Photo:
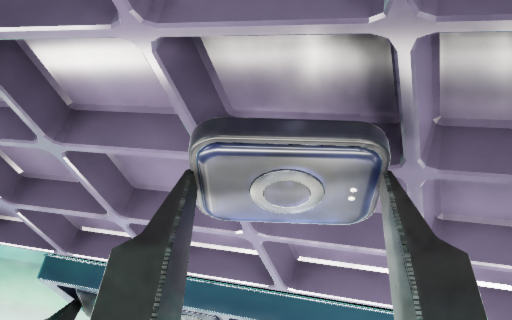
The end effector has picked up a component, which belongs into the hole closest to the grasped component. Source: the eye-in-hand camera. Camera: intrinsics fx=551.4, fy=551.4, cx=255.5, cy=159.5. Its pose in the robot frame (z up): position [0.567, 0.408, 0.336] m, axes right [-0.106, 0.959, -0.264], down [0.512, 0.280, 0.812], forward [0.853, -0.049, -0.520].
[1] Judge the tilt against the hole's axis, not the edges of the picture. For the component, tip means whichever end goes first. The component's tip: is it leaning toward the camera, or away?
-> away
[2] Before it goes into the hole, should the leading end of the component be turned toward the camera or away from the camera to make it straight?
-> toward
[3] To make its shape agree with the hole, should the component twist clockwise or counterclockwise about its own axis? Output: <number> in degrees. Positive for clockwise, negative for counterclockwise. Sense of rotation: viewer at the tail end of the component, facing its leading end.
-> -15
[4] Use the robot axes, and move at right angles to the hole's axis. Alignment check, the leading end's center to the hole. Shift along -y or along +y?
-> -y
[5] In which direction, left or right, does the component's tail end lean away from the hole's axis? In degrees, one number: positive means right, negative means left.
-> 12
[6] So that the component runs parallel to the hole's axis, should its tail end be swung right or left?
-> Left
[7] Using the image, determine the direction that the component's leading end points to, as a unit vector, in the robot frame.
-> [0.12, -0.21, -0.97]
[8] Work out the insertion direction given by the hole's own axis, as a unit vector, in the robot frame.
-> [0.00, 0.00, -1.00]
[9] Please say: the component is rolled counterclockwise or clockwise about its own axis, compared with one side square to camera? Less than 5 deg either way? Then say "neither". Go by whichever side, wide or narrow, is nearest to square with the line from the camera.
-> neither
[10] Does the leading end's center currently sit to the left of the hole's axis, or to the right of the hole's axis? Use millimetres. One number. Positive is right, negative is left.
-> 5.6
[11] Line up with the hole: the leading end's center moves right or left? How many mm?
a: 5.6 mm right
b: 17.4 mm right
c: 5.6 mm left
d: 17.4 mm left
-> c
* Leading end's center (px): x=287, y=162
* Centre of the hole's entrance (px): x=283, y=107
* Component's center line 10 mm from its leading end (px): x=286, y=192
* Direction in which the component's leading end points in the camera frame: [0.04, -0.78, 0.62]
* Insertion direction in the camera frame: [0.26, -0.81, 0.52]
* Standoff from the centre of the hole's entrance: 18.2 mm
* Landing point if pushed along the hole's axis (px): x=301, y=112
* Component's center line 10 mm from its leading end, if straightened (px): x=278, y=193
